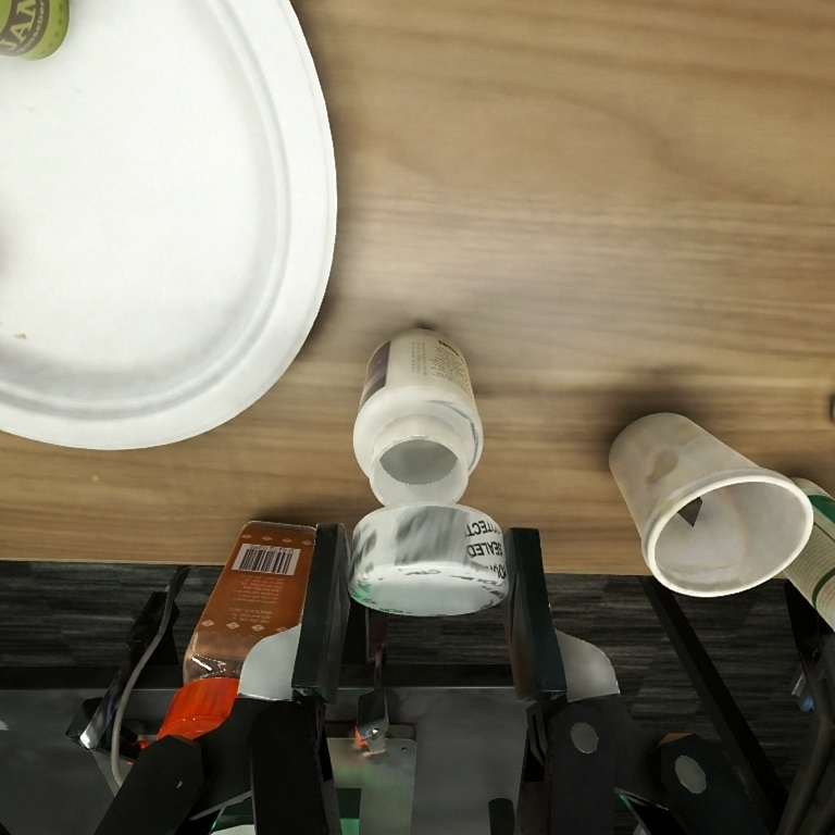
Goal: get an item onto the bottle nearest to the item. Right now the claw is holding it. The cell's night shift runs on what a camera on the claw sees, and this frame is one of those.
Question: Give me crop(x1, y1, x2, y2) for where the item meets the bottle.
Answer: crop(280, 400, 520, 640)
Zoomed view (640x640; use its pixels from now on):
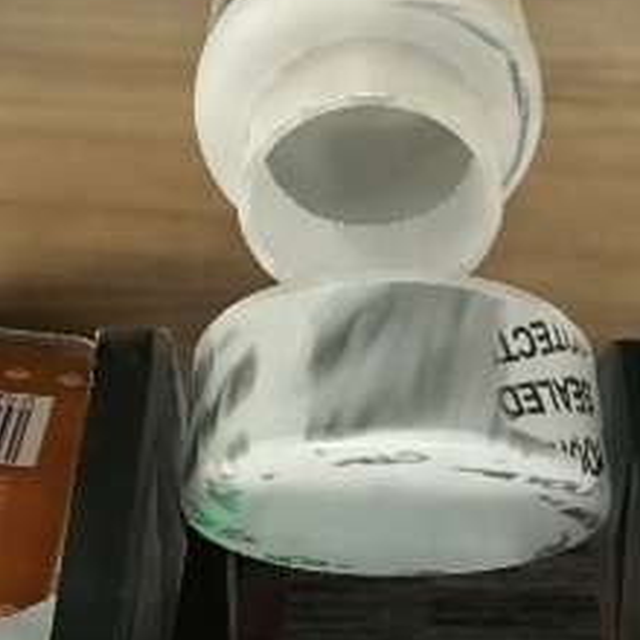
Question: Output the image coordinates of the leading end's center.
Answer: (392, 353)
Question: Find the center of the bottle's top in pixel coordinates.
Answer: (370, 208)
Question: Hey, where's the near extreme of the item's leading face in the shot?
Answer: (388, 261)
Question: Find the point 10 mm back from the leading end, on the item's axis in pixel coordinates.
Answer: (392, 452)
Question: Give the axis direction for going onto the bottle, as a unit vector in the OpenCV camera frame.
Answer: [-0.01, -0.47, 0.88]
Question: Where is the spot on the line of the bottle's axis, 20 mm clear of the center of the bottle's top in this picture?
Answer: (372, 321)
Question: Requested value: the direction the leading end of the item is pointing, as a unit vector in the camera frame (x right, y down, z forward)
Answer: [0.01, -0.79, 0.61]
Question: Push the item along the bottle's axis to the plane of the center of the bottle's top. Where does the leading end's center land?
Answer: (386, 204)
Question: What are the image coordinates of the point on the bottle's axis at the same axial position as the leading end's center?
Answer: (373, 357)
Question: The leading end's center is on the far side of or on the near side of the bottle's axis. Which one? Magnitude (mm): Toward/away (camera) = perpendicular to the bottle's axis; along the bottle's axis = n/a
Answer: 1 mm to the near side
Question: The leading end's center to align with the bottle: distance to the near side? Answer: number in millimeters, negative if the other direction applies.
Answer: -1
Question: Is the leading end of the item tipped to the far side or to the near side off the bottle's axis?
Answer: near side
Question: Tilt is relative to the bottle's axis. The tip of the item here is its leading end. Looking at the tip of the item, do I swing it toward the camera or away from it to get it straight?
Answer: Away
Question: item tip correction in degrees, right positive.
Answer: -2
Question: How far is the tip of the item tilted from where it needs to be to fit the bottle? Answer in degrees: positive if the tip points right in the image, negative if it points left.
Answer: +2°
